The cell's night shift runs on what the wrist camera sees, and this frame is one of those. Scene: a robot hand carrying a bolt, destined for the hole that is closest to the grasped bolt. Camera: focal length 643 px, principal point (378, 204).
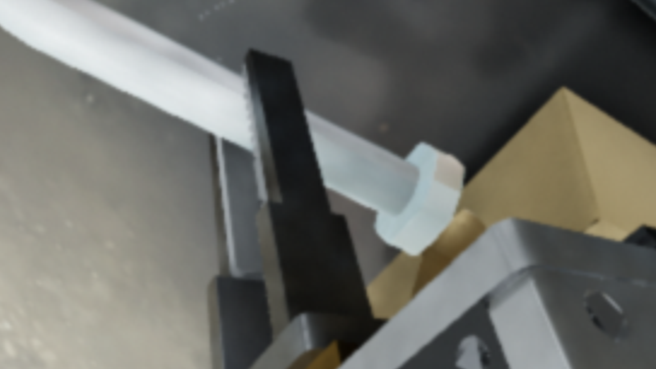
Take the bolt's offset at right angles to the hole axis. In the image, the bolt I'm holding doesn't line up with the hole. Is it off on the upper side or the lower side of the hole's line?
upper
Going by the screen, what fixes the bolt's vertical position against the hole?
Bring it lower
